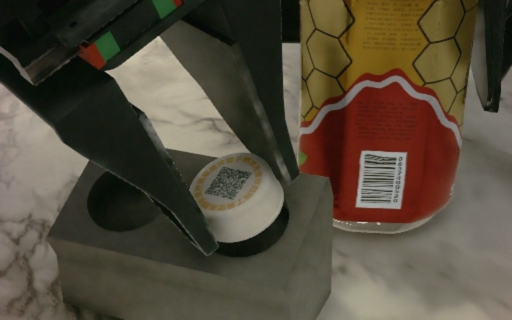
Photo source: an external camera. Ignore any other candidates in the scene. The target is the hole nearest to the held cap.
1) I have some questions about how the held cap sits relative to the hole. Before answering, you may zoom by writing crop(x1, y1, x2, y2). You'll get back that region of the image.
crop(140, 130, 320, 310)
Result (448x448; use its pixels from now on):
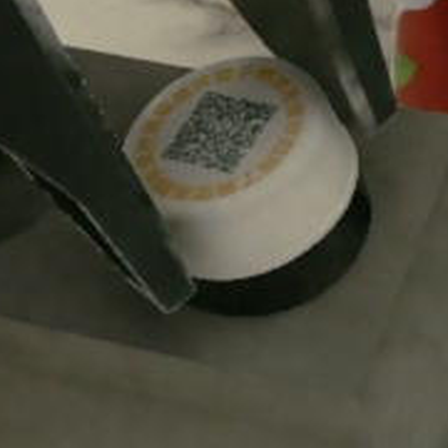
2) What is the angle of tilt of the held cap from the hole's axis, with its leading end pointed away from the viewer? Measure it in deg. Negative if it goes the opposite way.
-9
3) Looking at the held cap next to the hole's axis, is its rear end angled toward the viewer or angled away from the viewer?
Away
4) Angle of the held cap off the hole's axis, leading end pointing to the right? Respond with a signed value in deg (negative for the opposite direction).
6
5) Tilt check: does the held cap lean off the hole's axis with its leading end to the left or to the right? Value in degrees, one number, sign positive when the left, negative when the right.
-6
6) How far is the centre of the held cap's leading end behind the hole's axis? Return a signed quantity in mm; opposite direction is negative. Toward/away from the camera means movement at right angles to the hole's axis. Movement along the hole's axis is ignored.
0.3
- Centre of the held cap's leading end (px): (252, 192)
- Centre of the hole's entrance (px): (259, 220)
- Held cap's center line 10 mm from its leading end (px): (226, 144)
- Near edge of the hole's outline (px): (290, 308)
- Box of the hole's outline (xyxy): [149, 129, 370, 317]
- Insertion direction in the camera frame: [0.19, 0.61, 0.77]
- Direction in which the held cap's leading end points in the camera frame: [0.34, 0.68, 0.66]
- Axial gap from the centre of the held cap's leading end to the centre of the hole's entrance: 6.1 mm
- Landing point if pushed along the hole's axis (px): (261, 218)
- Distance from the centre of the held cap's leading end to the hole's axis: 0.5 mm
